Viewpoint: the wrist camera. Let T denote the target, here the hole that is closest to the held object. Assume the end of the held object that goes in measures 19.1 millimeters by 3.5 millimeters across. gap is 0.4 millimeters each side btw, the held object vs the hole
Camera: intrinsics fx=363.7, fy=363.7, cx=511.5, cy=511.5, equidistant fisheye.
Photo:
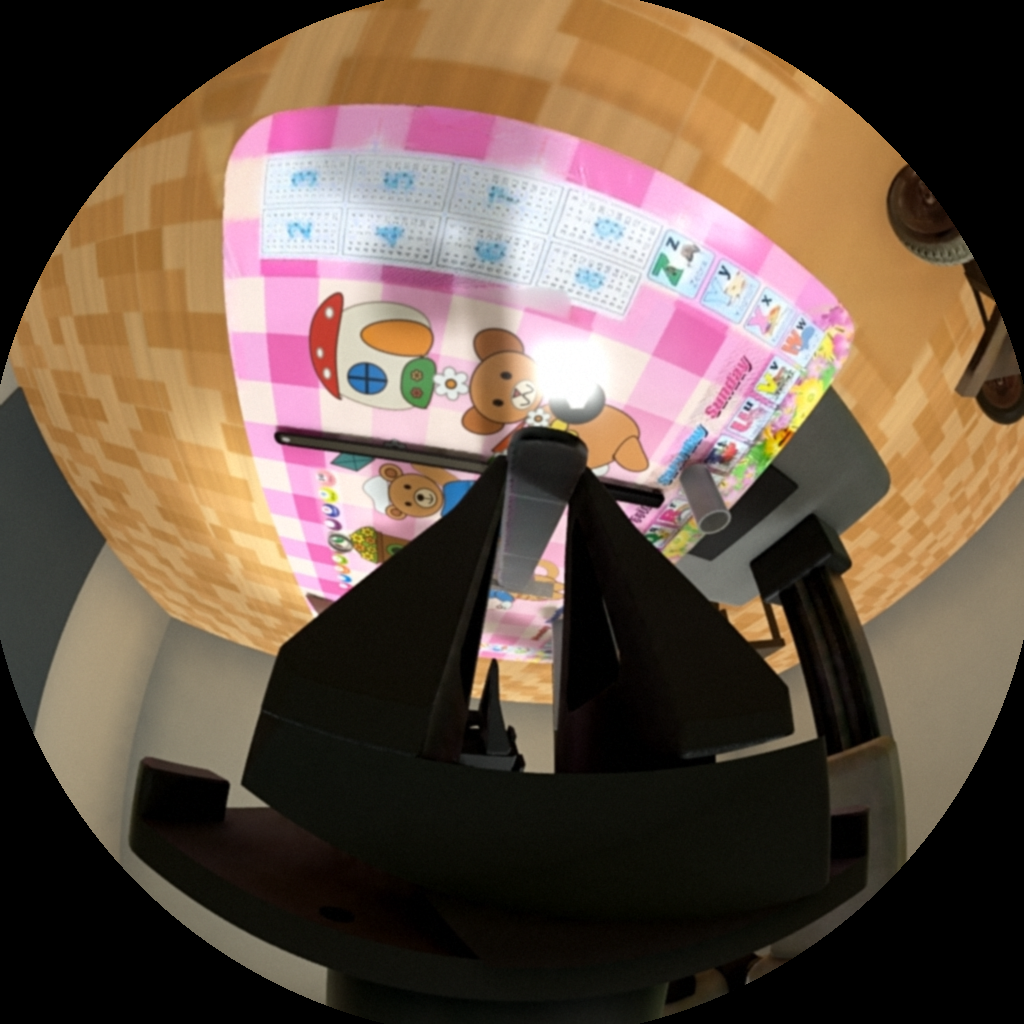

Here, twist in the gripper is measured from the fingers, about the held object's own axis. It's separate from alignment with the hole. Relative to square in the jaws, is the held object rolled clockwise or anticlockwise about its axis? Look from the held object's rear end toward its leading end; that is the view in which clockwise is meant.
clockwise
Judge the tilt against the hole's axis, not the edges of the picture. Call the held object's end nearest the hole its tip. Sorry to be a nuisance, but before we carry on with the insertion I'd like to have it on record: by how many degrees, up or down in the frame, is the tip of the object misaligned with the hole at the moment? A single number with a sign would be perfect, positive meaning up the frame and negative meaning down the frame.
-11.3°
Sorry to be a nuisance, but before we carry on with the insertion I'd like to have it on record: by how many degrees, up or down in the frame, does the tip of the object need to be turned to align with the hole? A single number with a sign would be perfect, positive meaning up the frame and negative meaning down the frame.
+11.3°
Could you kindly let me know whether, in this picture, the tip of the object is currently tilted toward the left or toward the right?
The tip is tilted toward the right.
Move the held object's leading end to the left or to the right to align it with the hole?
left
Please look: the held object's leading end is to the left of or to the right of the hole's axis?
right
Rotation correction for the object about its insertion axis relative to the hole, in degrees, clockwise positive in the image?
-4.5
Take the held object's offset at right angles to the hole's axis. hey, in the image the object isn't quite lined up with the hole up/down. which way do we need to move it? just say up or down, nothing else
up
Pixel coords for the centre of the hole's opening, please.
(504, 583)
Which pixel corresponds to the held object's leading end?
(511, 585)
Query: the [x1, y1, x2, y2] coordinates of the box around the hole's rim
[490, 578, 519, 588]
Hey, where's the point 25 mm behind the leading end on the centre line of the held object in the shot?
(513, 578)
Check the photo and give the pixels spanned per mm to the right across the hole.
1.4
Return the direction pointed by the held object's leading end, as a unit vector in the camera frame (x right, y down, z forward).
[-0.05, 0.38, 0.92]
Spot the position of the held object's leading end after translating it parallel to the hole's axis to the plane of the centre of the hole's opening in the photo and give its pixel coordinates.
(510, 585)
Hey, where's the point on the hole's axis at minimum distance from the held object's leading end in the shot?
(505, 583)
